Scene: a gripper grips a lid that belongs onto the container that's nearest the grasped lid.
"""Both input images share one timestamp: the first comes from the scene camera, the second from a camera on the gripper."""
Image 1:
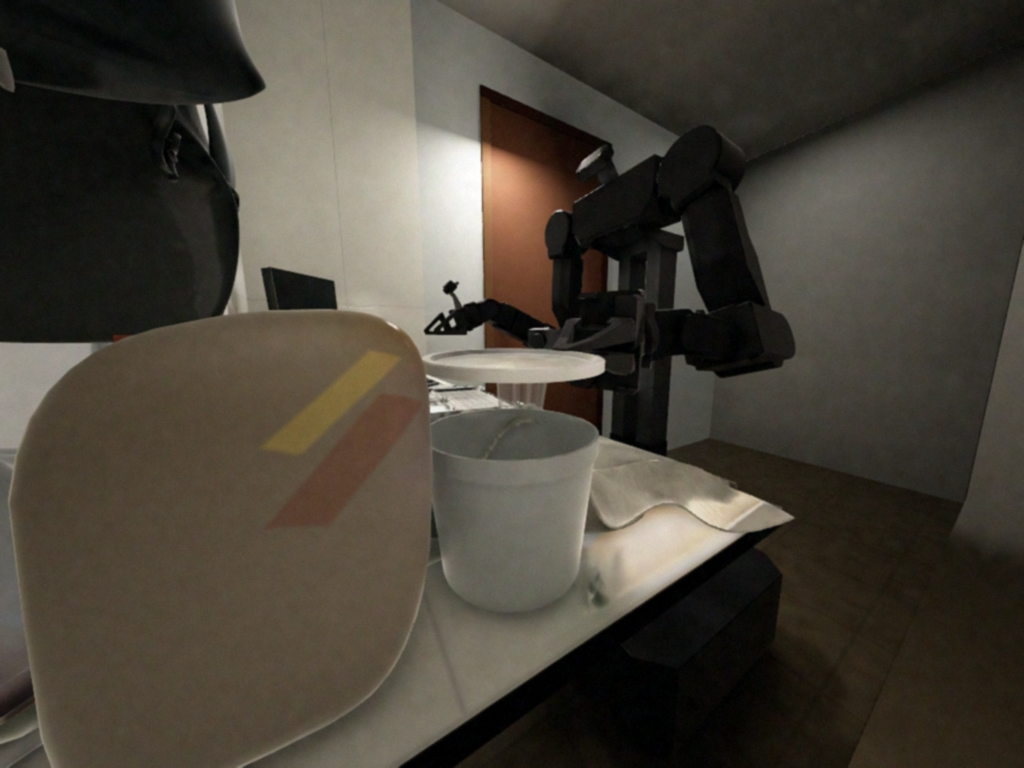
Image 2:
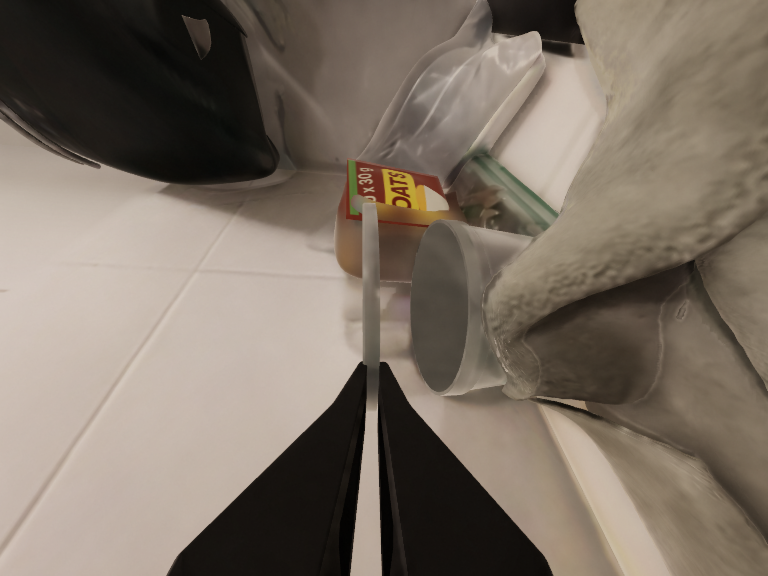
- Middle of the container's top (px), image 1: (509, 427)
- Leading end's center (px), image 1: (512, 365)
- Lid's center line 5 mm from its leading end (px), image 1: (512, 358)
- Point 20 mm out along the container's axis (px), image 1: (509, 397)
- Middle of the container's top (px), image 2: (430, 305)
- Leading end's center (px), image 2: (373, 304)
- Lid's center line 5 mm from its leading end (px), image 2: (365, 304)
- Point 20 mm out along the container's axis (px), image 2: (401, 304)
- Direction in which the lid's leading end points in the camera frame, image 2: [1.00, 0.00, 0.09]
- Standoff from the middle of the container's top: 40 mm
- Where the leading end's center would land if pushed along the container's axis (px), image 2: (435, 305)
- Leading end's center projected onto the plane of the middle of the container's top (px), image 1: (513, 423)
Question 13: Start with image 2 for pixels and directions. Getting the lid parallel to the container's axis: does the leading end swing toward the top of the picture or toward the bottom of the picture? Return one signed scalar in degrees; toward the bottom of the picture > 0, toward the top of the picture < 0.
1
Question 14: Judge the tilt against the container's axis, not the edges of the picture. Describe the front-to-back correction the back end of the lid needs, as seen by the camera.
Leaning toward the camera
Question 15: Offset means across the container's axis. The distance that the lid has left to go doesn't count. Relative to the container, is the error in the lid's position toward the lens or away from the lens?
Toward the lens
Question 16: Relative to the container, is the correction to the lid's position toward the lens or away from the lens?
Away from the lens
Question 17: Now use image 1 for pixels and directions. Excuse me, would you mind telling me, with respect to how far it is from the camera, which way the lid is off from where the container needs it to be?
Too far from the camera
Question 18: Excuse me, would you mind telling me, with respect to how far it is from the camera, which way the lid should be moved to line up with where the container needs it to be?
Nearer the camera
